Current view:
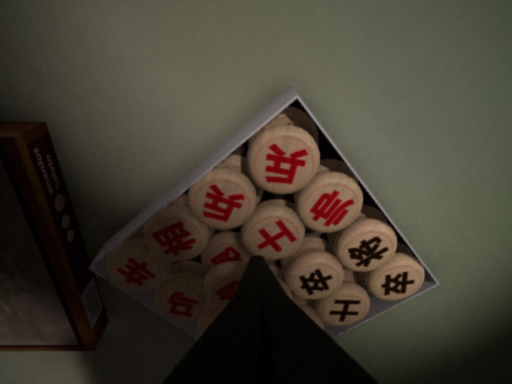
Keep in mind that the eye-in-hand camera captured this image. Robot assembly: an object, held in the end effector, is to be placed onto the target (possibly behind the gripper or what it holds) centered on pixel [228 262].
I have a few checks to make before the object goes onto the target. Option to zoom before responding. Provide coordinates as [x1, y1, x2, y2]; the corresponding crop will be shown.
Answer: [190, 220, 300, 330]
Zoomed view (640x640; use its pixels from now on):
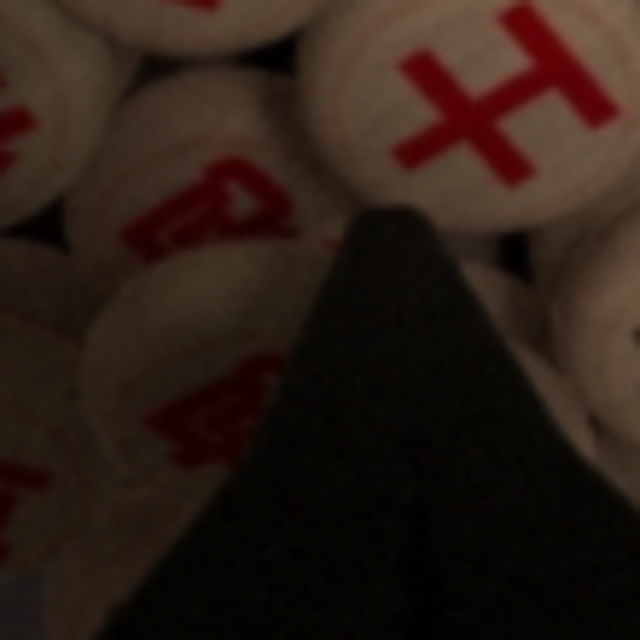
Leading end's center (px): [267, 336]
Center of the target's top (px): [226, 246]
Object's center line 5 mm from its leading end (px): [264, 393]
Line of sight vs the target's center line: 43 deg
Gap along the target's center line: 0.92 cm
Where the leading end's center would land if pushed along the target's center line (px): [271, 251]

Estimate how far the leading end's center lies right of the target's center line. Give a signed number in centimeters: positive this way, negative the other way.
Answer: 0.36

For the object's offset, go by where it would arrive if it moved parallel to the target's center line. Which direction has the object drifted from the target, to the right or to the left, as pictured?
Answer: It has drifted to the right.

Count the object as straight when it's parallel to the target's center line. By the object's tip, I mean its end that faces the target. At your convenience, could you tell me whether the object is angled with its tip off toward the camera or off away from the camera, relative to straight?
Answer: Toward
